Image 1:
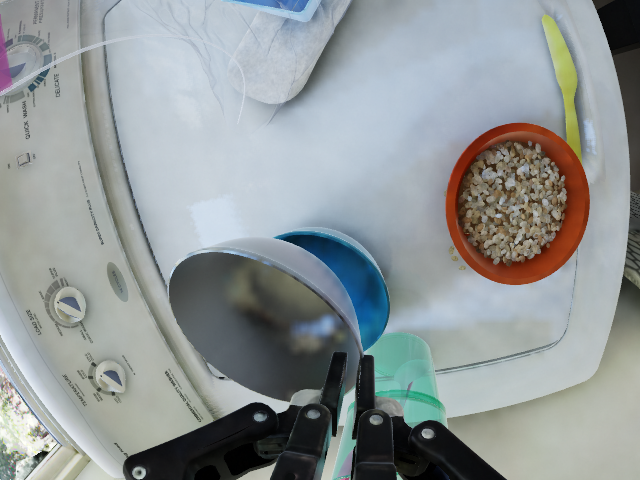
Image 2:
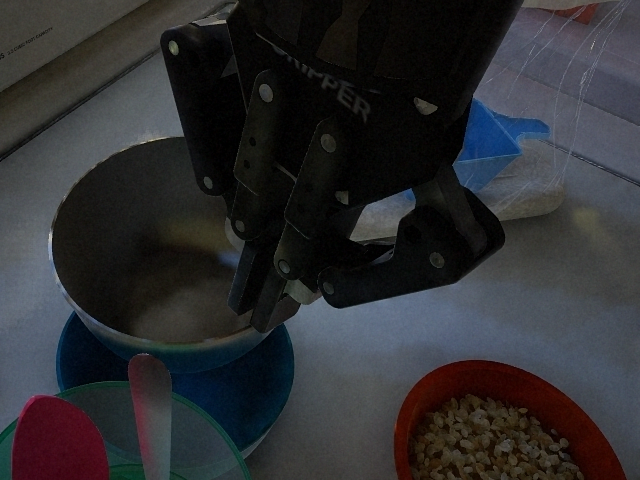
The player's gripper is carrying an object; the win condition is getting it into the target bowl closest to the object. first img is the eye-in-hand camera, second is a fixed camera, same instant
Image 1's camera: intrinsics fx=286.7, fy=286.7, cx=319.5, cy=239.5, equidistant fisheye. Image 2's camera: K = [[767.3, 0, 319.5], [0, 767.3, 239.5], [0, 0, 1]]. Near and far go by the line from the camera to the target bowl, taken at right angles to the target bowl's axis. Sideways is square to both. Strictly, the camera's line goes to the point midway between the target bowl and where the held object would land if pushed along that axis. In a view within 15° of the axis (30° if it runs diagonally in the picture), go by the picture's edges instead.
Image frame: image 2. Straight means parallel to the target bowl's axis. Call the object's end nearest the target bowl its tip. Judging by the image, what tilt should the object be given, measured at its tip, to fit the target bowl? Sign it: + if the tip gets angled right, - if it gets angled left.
-8.5°
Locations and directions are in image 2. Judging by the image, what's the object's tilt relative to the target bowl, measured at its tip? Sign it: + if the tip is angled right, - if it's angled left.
8.5°
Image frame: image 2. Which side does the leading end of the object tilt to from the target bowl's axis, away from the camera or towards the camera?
away
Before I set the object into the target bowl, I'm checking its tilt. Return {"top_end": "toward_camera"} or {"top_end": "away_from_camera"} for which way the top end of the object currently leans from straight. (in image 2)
{"top_end": "toward_camera"}
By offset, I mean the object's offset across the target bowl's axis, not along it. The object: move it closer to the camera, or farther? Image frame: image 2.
Closer
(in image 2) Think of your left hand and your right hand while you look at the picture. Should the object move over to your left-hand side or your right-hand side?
It should move over to the left-hand side.
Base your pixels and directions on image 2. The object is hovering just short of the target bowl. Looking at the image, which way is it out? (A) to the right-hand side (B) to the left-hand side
A
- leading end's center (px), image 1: (286, 289)
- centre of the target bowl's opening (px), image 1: (312, 304)
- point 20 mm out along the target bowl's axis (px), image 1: (304, 320)
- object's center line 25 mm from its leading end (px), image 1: (271, 313)
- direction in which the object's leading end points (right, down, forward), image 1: [0.28, -0.45, 0.85]
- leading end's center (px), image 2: (187, 302)
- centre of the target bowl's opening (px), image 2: (179, 353)
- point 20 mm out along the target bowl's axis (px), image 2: (181, 327)
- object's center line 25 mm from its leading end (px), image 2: (182, 269)
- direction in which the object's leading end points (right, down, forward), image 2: [-0.04, 0.65, 0.76]
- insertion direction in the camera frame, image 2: [-0.18, 0.68, 0.71]
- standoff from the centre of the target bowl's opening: 11.0 mm
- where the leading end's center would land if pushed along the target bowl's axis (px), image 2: (186, 316)
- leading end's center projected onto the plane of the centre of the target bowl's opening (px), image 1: (291, 282)
